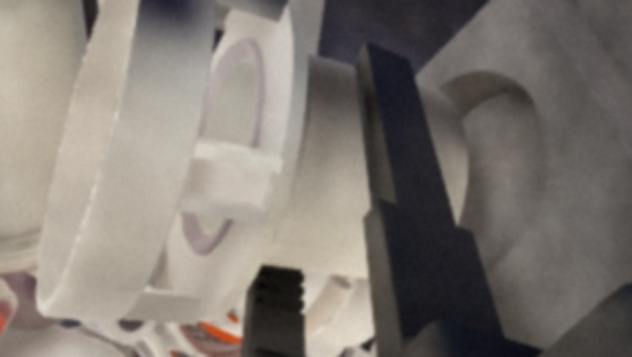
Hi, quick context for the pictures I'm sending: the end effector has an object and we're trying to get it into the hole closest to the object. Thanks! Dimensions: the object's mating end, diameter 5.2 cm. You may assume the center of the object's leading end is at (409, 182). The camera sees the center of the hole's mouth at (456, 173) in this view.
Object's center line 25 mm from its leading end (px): (327, 165)
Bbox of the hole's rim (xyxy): [384, 70, 545, 285]
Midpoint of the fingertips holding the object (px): (326, 144)
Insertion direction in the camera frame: [0.78, 0.35, 0.52]
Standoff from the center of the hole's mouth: 7 mm
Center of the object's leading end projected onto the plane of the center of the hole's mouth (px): (427, 189)
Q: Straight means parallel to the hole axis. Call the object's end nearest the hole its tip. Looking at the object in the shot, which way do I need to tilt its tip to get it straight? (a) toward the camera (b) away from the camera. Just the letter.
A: b
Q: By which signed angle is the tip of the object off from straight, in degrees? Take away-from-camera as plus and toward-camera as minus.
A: -7°
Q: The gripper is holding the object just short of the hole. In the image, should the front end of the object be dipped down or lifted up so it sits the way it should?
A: down
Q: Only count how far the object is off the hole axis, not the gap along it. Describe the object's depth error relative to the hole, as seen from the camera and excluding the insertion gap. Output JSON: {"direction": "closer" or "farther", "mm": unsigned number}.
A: {"direction": "farther", "mm": 9}
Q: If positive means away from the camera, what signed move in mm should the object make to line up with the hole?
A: -9 mm
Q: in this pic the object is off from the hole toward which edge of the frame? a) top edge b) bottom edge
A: b
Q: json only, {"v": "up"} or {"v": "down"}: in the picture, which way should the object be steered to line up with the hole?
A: {"v": "up"}
